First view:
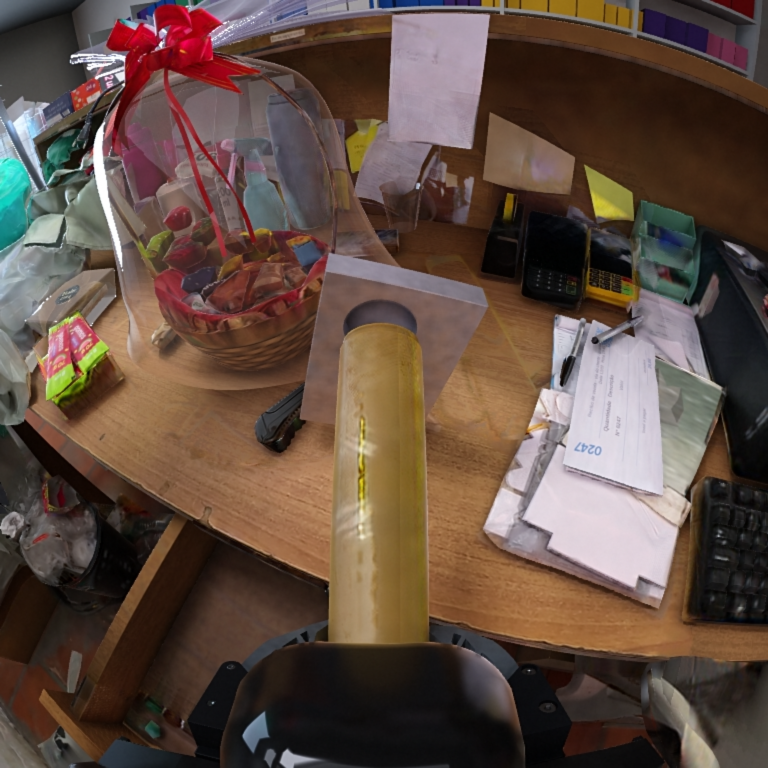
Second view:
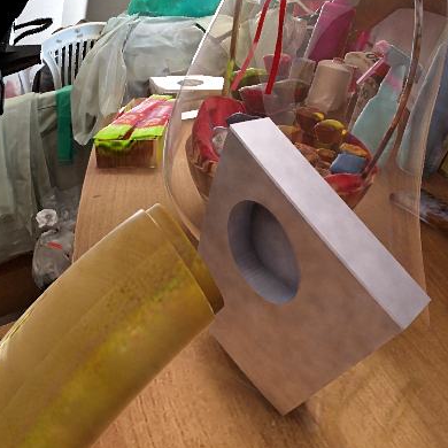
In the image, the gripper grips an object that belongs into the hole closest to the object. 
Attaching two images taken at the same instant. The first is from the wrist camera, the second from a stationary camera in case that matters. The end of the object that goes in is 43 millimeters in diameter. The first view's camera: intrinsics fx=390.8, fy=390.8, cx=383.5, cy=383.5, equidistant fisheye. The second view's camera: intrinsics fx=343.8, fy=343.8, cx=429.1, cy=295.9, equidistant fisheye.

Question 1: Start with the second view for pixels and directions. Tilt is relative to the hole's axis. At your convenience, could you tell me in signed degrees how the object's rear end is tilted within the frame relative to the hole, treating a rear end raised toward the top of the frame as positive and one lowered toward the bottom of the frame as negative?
-9°
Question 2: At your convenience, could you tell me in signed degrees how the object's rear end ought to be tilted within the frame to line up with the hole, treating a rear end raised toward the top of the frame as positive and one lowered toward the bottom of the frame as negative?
+9°
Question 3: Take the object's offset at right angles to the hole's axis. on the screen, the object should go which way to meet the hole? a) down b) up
a
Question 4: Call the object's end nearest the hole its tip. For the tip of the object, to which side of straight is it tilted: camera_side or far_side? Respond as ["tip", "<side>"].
["tip", "camera_side"]
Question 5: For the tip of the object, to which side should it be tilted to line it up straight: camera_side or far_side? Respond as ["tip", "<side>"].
["tip", "far_side"]
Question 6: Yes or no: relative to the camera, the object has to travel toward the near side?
No
